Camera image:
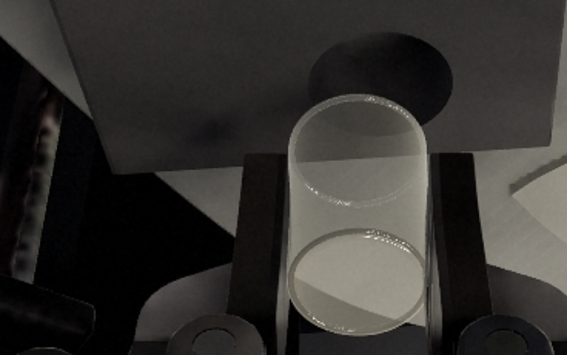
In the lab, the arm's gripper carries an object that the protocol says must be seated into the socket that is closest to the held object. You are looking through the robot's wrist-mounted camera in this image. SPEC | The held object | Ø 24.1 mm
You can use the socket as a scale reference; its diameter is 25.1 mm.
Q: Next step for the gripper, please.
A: Tilt the object's tail end 11° further from the camera, pivoting on its leading end. Shift the object 4.5 mm to the right and 8.8 mm nearer to the camera. Then push it straight in.
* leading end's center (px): (357, 151)
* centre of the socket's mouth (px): (380, 86)
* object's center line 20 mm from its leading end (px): (358, 225)
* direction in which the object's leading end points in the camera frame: [-0.03, -0.62, 0.78]
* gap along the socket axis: 6.7 mm
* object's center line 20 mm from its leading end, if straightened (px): (361, 242)
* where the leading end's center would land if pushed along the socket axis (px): (356, 123)
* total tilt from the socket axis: 12°
